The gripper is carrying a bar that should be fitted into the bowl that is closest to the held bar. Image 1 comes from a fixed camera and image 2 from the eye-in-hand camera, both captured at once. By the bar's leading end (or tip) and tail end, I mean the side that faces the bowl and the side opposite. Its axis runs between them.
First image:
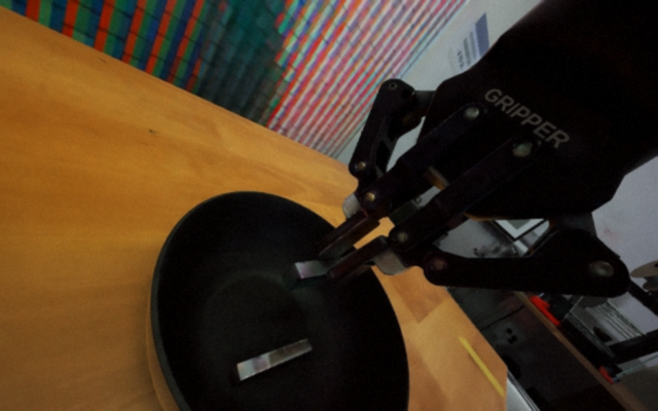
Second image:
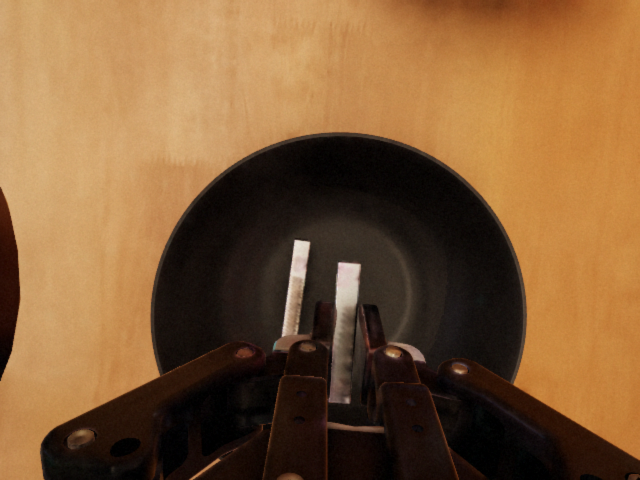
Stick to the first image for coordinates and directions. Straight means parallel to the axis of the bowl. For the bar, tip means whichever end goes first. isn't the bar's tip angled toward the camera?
no
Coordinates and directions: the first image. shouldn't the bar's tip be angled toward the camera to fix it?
yes
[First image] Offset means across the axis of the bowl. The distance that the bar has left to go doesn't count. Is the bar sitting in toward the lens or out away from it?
in
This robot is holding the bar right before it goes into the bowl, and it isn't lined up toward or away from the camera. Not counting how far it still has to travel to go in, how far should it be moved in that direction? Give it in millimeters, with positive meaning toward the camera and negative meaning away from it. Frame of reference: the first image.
-1.2 mm
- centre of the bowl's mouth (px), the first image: (312, 285)
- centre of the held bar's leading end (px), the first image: (320, 275)
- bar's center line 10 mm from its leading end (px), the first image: (330, 267)
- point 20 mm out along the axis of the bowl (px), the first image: (332, 267)
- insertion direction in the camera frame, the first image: [-0.63, 0.67, 0.39]
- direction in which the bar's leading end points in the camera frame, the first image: [-0.60, 0.66, 0.46]
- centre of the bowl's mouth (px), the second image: (340, 323)
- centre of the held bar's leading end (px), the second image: (343, 326)
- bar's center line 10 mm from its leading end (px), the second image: (344, 331)
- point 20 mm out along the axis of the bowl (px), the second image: (343, 336)
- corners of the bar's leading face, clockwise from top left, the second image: (337, 259), (359, 261), (349, 393), (327, 391)
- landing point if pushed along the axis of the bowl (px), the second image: (341, 320)
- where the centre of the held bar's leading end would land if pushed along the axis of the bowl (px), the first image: (310, 284)
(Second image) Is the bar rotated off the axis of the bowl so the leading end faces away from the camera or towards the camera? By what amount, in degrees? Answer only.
away, 4°
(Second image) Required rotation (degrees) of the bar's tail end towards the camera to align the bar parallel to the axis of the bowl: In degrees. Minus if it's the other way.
-4
